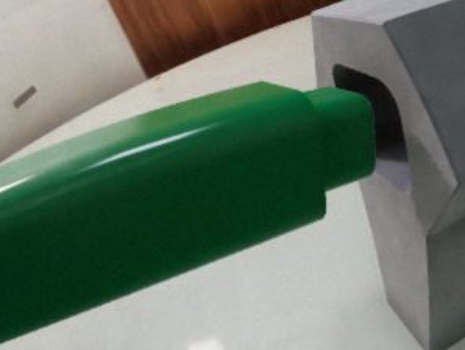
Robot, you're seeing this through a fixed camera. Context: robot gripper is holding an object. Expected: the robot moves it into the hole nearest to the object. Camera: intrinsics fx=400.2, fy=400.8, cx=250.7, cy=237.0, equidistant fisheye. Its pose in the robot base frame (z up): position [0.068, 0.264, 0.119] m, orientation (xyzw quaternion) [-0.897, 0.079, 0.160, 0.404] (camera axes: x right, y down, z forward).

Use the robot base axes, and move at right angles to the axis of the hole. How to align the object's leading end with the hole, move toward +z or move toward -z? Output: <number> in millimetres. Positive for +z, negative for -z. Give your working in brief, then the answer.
Move toward the bottom of the picture ≈ 1.3 mm, along [0.15, -0.50, -0.85]
Move further from the camera ≈ 5.9 mm, along [-0.25, 0.82, -0.52]
z: 1.3 × -0.85 + 5.9 × -0.52 = -4.2 mm
Answer: -4.2
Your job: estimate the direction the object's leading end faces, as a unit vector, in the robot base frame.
[0.88, 0.41, -0.24]
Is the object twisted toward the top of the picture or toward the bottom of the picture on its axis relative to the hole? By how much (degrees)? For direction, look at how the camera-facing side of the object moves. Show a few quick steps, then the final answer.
Across its leading end, its midline runs from (347, 88) to (352, 167)
Matched to the hole, that would run from (348, 89) to (351, 166)
So it's rolled about 2° toward the top of the picture
Answer: 2° up
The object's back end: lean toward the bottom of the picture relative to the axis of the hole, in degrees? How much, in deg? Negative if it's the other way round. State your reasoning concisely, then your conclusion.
Leading end at (350, 129)
50 mm back along its center line: (89, 215)
If it were straight, that would be at (117, 246)
The difference has a component of 36.6 px toward the top of the picture
At about 5.66 px/mm, that's 36.6 / 5.66 = 6.5 mm
Its back end leans asin(6.5 / 50) = 7° that way, so its leading end points toward the bottom of the picture
Answer: -7
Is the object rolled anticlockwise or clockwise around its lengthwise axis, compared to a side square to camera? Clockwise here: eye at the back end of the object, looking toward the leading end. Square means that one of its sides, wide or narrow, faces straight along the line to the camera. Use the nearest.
Clockwise
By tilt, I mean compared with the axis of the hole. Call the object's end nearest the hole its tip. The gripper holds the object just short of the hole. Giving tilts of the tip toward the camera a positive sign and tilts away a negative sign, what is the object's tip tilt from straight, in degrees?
-14°
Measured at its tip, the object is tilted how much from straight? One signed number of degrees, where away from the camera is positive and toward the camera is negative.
+14°
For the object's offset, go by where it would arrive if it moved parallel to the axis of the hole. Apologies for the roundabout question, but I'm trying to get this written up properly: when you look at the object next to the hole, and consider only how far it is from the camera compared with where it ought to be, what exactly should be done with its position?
Move it farther from the camera
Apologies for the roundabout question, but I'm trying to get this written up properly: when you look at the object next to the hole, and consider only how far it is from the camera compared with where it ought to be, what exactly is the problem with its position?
It's too close to the camera
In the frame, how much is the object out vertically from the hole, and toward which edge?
1.3 mm, toward the top edge
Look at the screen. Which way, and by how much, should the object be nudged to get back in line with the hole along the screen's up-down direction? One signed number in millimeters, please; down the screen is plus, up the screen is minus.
+1.3 mm
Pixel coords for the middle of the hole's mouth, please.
(370, 126)
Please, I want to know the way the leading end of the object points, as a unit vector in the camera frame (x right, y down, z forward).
[0.90, -0.35, 0.26]
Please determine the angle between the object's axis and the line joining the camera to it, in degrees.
56
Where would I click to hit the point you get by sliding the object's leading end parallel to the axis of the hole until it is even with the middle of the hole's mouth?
(378, 116)
